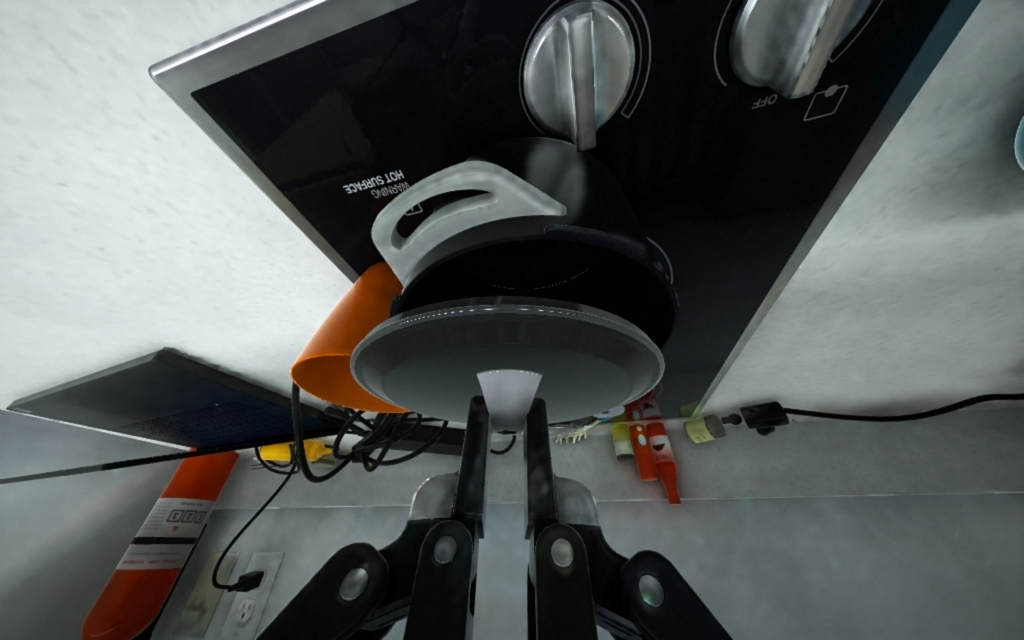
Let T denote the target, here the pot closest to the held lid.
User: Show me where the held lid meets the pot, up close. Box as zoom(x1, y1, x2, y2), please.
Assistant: zoom(210, 20, 810, 620)
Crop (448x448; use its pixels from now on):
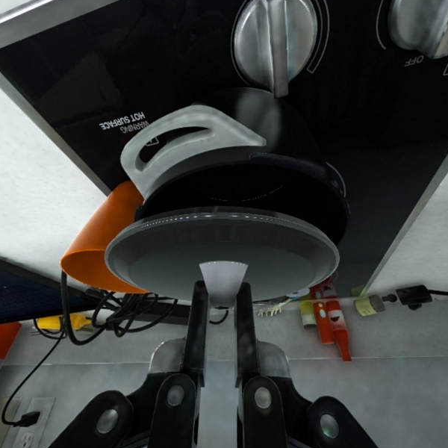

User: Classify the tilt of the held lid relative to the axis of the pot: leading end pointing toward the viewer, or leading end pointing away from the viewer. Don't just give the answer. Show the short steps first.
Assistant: If it were straight, the held lid would be seen about 64° from end-on
It's seen about 69° from end-on
Its back end leans 69 - 64 = 5° away from the viewer, so its leading end points toward the viewer
Answer: toward

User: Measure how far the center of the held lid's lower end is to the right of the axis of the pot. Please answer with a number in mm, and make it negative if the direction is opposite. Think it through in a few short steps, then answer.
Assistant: Leading end at [222, 267], pot at [241, 242]
Gap along the axis ≈ 15.0 mm
Pushed straight on, it lands at [223, 243]
Its miss has a component of 18.5 px to the left
Scale that way ≈ 1.74 px/mm
Offset = 18.5 / 1.74 = 10.6 mm
Answer: -10.6
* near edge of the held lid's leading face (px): [215, 206]
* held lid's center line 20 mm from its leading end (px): [222, 306]
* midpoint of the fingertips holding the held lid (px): [221, 291]
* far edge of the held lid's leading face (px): [225, 294]
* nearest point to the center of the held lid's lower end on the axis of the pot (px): [242, 266]
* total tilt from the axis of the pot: 5°
